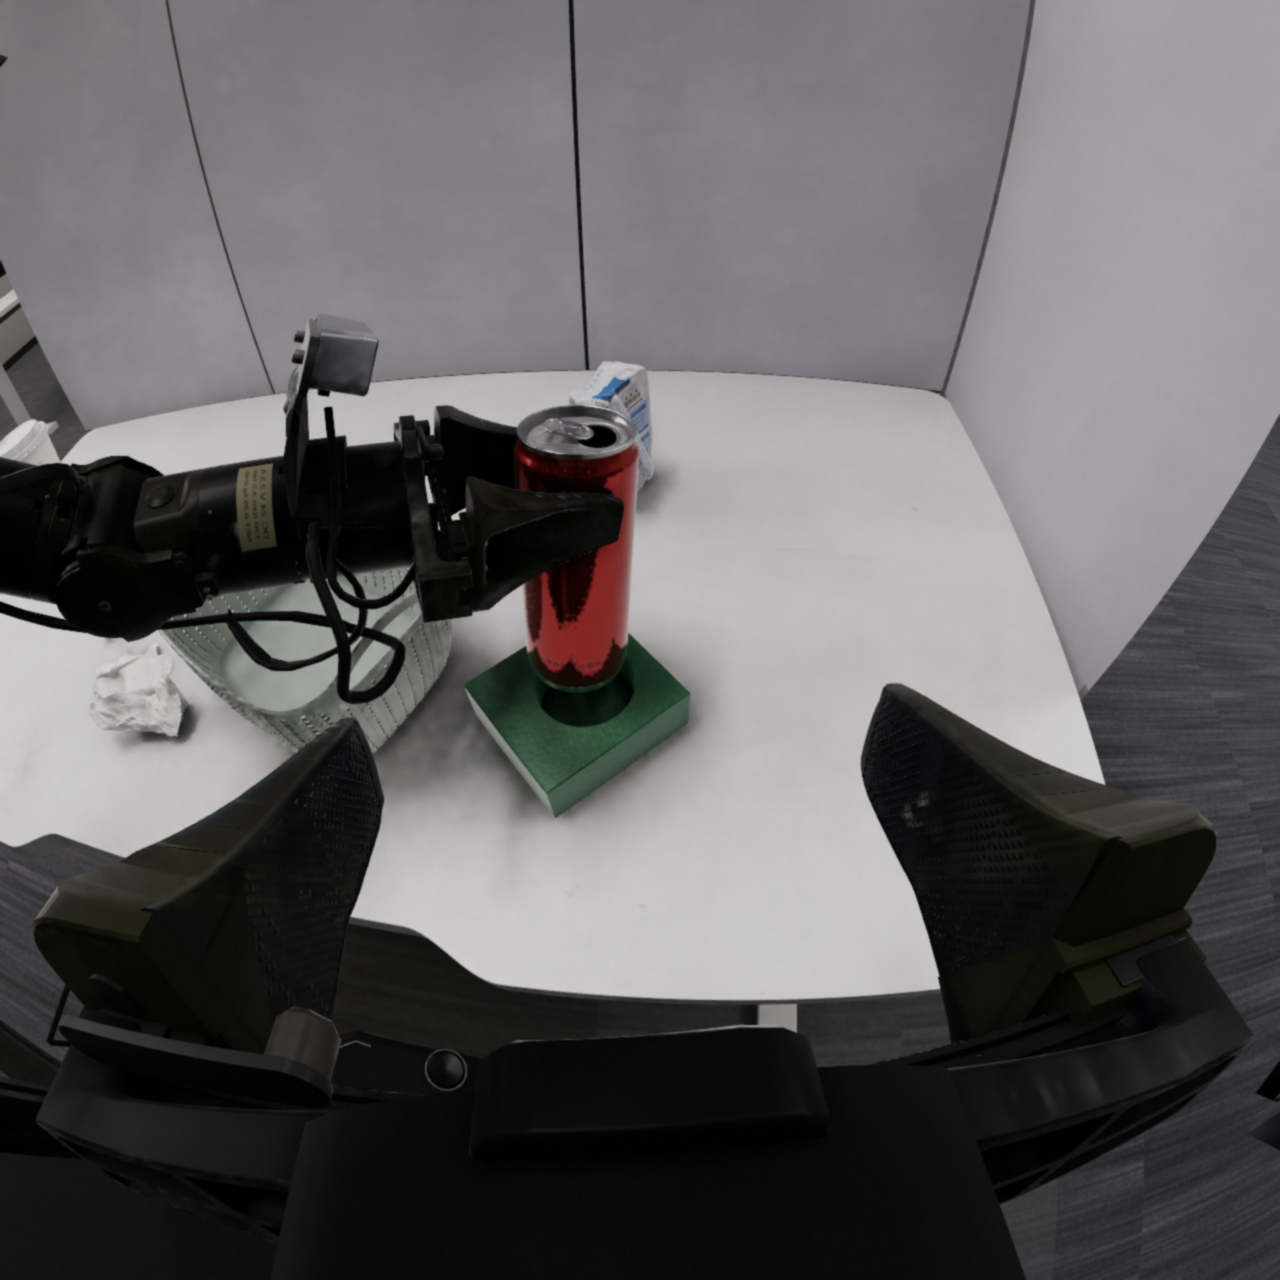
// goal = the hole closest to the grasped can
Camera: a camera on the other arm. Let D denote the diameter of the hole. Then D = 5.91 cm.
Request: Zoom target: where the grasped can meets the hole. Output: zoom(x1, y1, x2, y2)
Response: zoom(370, 360, 860, 850)
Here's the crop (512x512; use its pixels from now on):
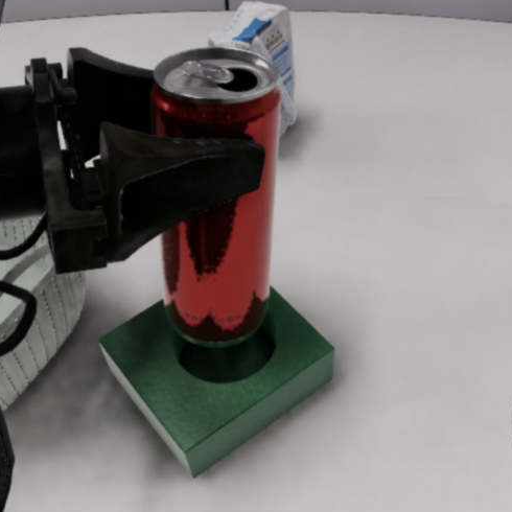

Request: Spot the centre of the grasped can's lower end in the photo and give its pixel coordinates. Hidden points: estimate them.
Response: (216, 313)

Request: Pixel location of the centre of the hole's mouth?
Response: (224, 337)

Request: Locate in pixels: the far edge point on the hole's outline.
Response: (217, 296)

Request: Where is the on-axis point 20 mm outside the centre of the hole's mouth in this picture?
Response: (220, 316)

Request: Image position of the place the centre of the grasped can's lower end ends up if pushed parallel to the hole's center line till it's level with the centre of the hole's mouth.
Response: (217, 319)

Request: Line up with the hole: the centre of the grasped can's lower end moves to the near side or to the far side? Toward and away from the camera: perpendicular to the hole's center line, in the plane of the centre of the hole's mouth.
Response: Near side

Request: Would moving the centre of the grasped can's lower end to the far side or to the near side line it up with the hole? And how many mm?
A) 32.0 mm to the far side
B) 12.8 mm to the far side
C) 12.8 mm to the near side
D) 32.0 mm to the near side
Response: C

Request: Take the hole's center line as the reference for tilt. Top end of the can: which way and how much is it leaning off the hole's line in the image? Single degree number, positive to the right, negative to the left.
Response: 6°

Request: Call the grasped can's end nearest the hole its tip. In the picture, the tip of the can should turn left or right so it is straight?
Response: right

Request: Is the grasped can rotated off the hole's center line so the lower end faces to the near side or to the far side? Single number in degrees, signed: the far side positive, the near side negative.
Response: -8

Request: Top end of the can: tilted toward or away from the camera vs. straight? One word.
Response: away
